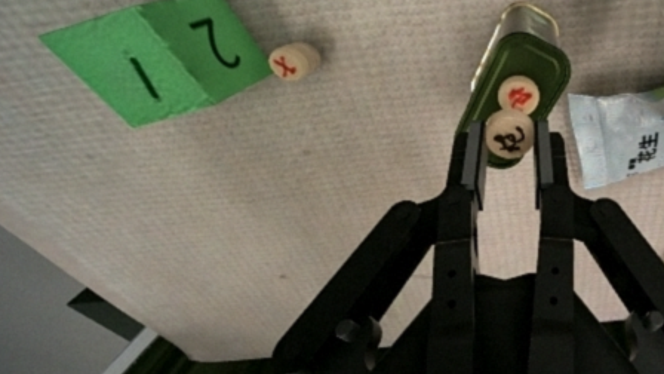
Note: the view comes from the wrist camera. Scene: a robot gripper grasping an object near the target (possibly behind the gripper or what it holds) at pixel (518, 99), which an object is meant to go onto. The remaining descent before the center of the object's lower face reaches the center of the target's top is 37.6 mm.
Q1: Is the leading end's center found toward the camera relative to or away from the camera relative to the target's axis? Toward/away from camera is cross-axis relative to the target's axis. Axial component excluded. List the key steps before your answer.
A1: Leading end at (510, 128), target at (518, 99)
Gap along the axis ≈ 37.6 mm
Pushed straight on, it lands at (512, 96)
Its miss has a component of 2.9 px toward the camera
Scale that way ≈ 1.54 px/mm
Offset = 2.9 / 1.54 = 1.9 mm
Answer: toward
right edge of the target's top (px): (538, 101)
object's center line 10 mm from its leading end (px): (509, 139)
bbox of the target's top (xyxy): [498, 81, 537, 117]
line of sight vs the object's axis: 30 degrees
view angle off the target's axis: 25 degrees
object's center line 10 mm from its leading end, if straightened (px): (509, 139)
